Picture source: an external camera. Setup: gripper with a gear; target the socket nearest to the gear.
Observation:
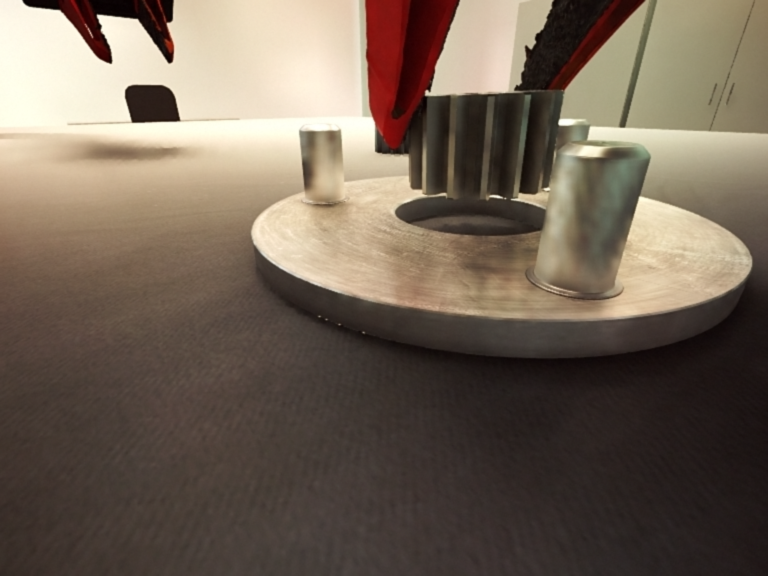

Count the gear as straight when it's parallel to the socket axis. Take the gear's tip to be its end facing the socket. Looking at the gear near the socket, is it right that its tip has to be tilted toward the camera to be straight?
Yes

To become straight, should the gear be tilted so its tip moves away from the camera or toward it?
It should be tilted so its tip moves toward the camera.

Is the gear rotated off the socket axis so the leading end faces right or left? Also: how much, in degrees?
1° right

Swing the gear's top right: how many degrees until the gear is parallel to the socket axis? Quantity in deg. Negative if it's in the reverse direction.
1

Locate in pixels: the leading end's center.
(476, 183)

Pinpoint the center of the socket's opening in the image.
(472, 210)

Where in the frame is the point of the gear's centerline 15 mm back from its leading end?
(479, 132)

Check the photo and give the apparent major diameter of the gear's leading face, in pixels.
139

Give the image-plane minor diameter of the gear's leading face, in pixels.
30

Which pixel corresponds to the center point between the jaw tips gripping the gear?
(465, 134)

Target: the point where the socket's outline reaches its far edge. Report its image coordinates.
(474, 194)

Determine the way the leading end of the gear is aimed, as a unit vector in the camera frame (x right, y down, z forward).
[0.04, 0.89, 0.46]

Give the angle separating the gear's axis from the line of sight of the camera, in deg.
78

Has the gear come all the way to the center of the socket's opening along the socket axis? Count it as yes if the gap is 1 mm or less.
no

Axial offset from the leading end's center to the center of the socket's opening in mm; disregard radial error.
8.7 mm

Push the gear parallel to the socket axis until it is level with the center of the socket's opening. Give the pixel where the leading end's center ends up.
(473, 210)

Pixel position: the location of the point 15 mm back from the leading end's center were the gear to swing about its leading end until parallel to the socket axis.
(481, 132)

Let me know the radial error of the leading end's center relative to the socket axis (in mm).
0.3
